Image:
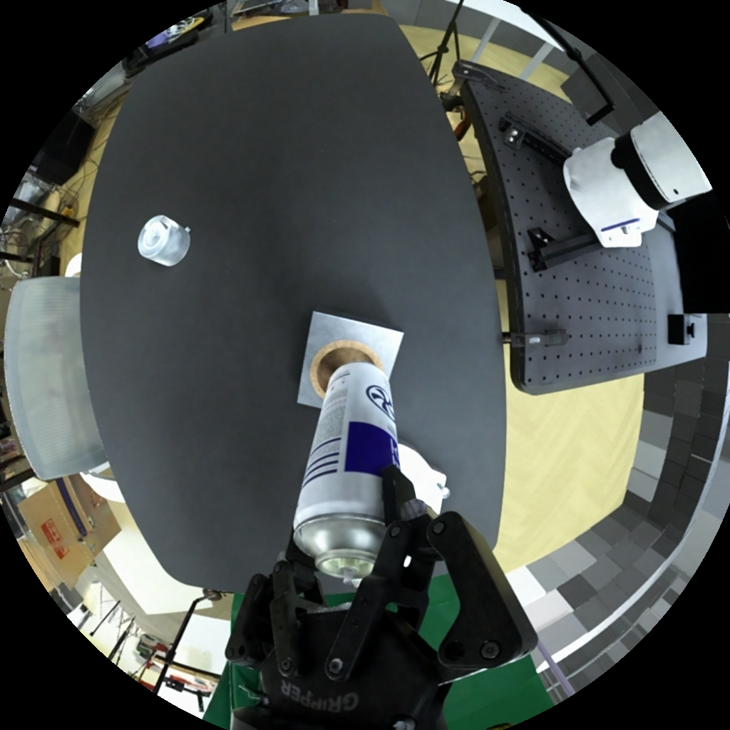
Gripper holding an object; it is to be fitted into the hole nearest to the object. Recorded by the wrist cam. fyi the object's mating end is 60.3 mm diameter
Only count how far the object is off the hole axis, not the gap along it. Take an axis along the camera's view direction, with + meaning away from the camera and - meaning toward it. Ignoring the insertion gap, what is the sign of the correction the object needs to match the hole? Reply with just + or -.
-
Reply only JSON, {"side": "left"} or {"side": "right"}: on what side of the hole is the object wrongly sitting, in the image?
{"side": "right"}
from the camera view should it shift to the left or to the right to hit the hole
to the left
